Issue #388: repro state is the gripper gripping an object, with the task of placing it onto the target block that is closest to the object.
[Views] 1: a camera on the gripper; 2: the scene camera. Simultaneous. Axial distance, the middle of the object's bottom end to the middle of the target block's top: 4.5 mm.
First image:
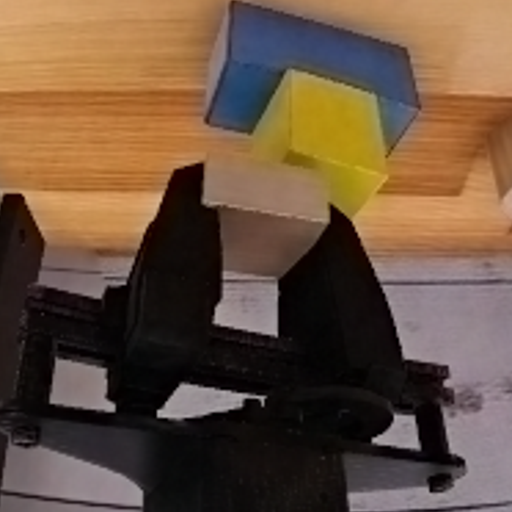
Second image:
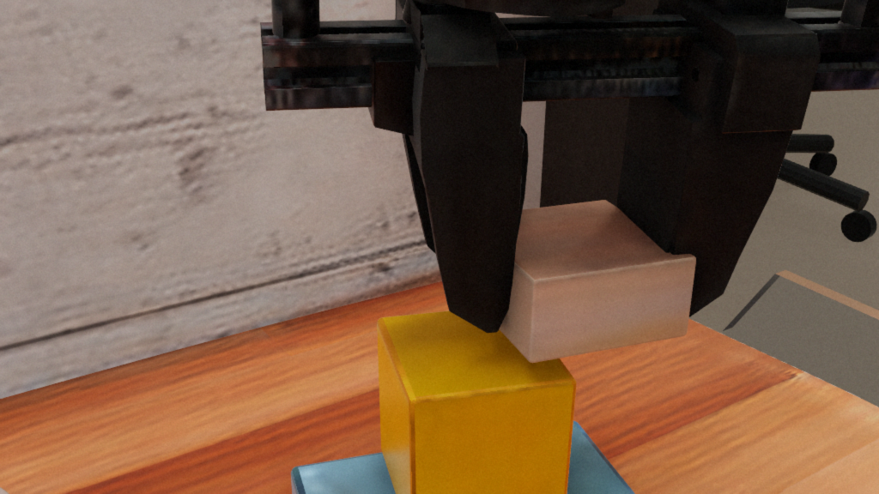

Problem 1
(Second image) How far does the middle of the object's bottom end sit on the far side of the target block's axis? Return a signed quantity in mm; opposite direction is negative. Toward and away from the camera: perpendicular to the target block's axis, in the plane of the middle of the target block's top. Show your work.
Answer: The second image: leading end at [568, 312], target block at [471, 346]
The first image: leading end at [253, 195], target block at [317, 196]
Let g be the gap along the axis, d the offset away from the second image's camera, and s the offset to the right in the second image
s ≈ 16.6 mm
In the second image it looks 6.5 mm out along the axis: 0.87 g + 0.49 d - 0.03 s = 6.5
In the first image it looks -16.0 mm across the axis (right is positive): -0.72 d - 0.69 s = -16.0
Solving: g = 4.5 mm, d = 6.3 mm
Answer: +6.3
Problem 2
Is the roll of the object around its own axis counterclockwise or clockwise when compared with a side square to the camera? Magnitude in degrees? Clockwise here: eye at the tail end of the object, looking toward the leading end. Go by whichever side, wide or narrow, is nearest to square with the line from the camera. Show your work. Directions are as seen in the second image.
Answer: Across its leading end, its midline runs from [491, 325] to [641, 301]
Square to the camera, that would run from [485, 306] to [653, 319]
So it's rolled about 29° counterclockwise
Answer: 29° counterclockwise
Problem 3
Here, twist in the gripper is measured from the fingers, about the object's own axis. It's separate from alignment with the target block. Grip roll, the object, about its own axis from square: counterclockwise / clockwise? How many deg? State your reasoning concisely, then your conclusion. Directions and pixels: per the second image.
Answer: Across its leading end, its midline runs from [491, 325] to [641, 301]
Square in the fingers, that would run from [487, 318] to [647, 306]
So it's rolled about 9° counterclockwise
Answer: 9° counterclockwise
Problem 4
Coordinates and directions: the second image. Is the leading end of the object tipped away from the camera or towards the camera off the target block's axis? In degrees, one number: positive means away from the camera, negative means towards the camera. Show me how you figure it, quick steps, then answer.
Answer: Leading end at [568, 312]
10 mm back along its center line: [572, 260]
If it were straight, that would be at [572, 260]
The difference has a component of 0.5 px away from the camera
At about 2.35 px/mm, that's 0.5 / 2.35 = 0.2 mm
Its tail end leans asin(0.2 / 10) = 1° that way, so its leading end points towards the camera
Answer: -1
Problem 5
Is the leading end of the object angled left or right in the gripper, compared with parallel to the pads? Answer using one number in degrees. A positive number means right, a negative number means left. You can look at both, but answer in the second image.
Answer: 0
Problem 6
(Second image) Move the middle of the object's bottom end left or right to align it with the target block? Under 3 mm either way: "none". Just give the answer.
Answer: Left
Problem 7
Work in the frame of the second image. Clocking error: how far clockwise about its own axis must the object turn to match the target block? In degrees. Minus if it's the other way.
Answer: +7
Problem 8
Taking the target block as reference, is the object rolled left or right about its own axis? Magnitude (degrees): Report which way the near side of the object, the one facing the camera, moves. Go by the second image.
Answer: 7° right
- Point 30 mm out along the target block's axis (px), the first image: [321, 297]
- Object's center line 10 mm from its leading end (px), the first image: [252, 229]
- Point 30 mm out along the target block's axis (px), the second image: [476, 183]
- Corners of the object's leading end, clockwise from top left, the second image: [460, 290], [600, 270], [688, 337], [529, 365]
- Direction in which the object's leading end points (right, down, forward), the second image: [-0.01, 0.93, 0.38]
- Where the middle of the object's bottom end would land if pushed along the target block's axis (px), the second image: [567, 335]
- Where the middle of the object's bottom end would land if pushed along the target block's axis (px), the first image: [254, 181]
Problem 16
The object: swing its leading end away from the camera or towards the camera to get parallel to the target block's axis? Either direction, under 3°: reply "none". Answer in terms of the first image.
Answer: none
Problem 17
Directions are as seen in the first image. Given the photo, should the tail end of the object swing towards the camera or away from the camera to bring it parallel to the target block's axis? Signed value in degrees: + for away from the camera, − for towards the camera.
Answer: -1
